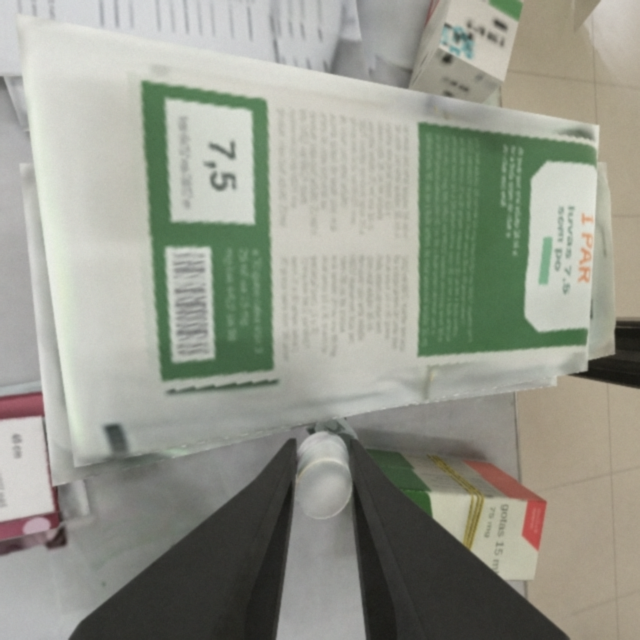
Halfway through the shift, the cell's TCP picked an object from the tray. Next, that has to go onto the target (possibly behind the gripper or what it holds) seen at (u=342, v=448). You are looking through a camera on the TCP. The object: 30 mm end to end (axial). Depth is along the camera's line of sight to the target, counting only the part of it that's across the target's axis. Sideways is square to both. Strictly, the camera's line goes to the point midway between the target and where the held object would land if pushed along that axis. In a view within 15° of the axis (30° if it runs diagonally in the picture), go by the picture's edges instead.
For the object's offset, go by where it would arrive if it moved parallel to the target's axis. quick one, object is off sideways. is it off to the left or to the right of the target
to the left
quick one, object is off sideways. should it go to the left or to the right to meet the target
to the right
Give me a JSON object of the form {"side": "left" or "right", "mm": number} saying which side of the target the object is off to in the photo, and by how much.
{"side": "left", "mm": 9.7}
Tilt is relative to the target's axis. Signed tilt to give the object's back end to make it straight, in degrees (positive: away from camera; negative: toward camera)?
+13°
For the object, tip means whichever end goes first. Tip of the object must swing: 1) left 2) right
1
